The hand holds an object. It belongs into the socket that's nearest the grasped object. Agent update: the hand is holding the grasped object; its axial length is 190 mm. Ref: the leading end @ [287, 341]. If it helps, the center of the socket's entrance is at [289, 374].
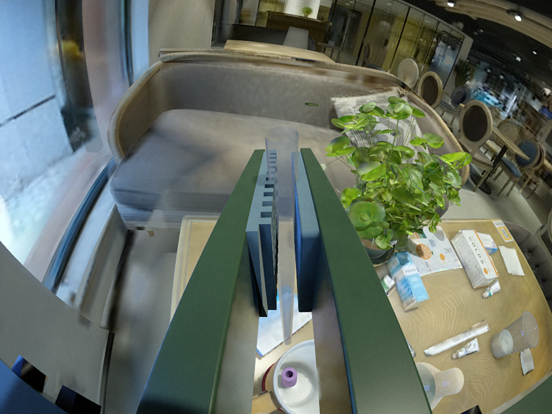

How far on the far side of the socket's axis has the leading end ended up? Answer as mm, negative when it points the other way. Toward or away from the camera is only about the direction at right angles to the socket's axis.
+0.2
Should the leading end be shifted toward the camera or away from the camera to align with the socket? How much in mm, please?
0.2 mm toward
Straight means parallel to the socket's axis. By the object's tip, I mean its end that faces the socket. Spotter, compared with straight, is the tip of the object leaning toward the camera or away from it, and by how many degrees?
Away from the camera, 12°
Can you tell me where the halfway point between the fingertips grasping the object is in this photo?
[283, 182]
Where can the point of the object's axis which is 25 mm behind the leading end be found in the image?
[287, 334]
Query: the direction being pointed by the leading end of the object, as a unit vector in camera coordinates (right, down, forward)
[0.05, 0.69, 0.72]
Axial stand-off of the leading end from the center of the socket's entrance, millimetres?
Can't tell exactly at this size: roughly 92 to 125 mm. A closer look would settle it.
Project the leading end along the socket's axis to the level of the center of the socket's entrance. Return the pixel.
[289, 374]
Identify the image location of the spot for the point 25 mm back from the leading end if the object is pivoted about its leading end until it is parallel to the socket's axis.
[286, 329]
